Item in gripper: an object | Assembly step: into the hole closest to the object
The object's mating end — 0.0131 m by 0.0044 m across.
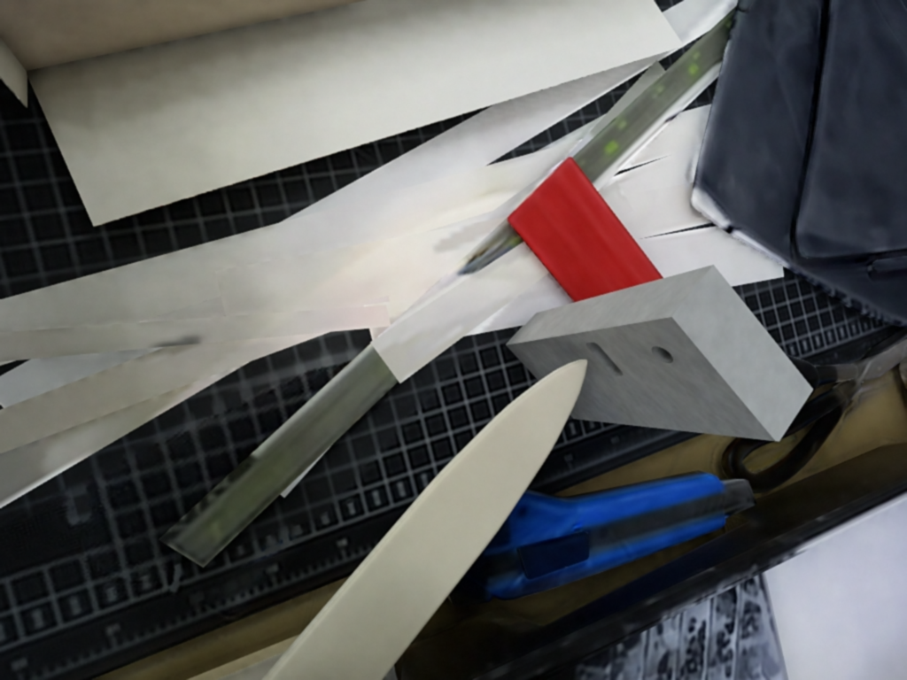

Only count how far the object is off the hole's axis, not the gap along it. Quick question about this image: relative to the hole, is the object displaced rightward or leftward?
It's displaced leftward.
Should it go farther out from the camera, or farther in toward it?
Farther in toward the camera, 3.5 mm.
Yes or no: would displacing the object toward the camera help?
Yes
